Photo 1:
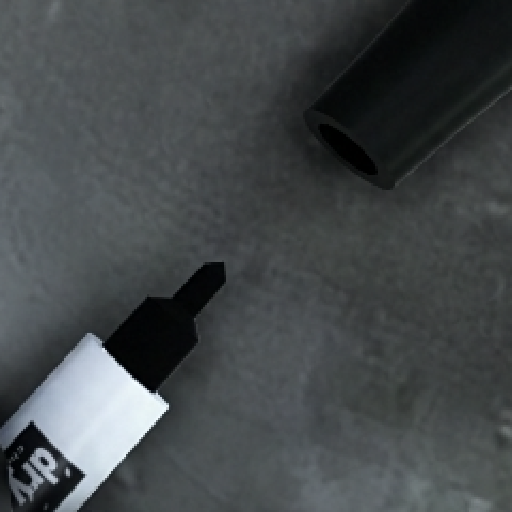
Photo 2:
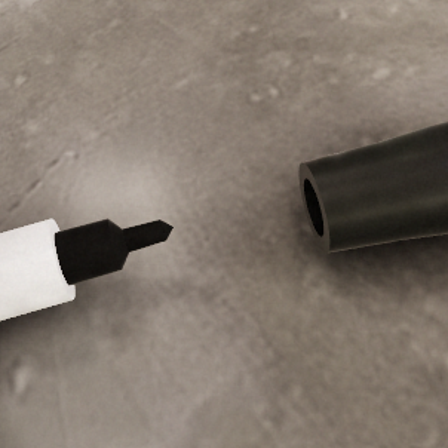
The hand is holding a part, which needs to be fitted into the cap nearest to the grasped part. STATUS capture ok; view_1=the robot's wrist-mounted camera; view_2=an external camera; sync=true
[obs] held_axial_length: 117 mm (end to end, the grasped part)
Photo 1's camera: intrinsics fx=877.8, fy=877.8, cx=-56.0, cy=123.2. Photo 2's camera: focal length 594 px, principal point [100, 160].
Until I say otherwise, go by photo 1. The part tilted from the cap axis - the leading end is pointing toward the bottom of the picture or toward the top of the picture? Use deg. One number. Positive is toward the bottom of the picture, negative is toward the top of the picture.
-4
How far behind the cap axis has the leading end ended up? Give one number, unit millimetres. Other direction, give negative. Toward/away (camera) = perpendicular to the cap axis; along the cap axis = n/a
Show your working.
Photo 1: leading end at [224, 262], cap at [347, 149]
Photo 2: leading end at [173, 226], cap at [313, 207]
Let g be the gap along the axis, d the offset away from photo 1's camera, and s the offset downward in photo 1
s ≈ -0.3 mm
In photo 1 it looks 23.2 mm out along the axis: 0.96 g + 0.26 d = 23.2
In photo 2 it looks -1.9 mm across the axis (down is positive): 0.76 d + 0.65 s = -1.9
Solving: g = 24.8 mm, d = -2.2 mm
So: -2.2
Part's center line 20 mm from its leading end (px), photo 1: [132, 364]
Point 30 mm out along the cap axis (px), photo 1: [198, 289]
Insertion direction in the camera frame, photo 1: [0.72, -0.69, -0.02]
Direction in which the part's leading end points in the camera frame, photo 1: [0.67, -0.74, -0.01]
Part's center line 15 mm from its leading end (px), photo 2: [94, 249]
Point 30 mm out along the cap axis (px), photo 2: [147, 243]
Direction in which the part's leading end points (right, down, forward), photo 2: [0.96, -0.28, -0.06]
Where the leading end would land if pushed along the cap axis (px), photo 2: [312, 196]
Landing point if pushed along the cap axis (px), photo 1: [348, 144]
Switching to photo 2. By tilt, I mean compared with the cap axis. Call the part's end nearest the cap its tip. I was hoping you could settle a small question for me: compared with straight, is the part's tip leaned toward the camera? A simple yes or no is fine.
No
